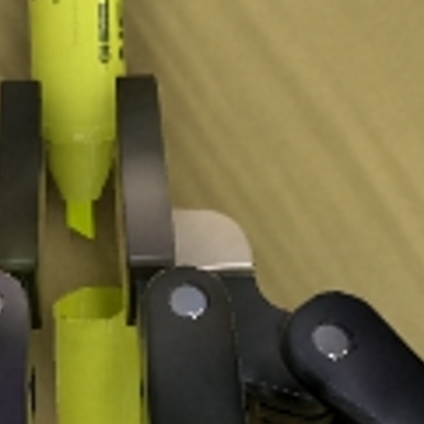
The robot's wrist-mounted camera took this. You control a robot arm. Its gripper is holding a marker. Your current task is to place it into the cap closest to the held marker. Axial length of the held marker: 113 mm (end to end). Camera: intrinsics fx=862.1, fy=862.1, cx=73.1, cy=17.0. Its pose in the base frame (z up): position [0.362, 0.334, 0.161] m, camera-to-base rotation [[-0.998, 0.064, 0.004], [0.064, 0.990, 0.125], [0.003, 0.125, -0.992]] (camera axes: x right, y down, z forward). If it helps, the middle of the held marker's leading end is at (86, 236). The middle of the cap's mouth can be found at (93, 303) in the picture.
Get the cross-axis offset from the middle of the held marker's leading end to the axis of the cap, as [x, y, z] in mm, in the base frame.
[0.3, 0.0, 1.7]
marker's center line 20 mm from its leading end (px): (84, 131)

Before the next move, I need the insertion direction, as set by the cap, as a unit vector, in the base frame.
[-0.06, 1.00, 0.00]

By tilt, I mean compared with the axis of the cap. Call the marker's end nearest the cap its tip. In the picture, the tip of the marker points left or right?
left

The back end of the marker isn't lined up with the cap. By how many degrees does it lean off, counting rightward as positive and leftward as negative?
+6°
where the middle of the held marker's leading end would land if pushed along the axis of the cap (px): (94, 299)

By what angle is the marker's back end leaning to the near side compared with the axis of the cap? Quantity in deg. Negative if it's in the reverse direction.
0
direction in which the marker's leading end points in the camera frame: [0.02, 0.99, 0.12]
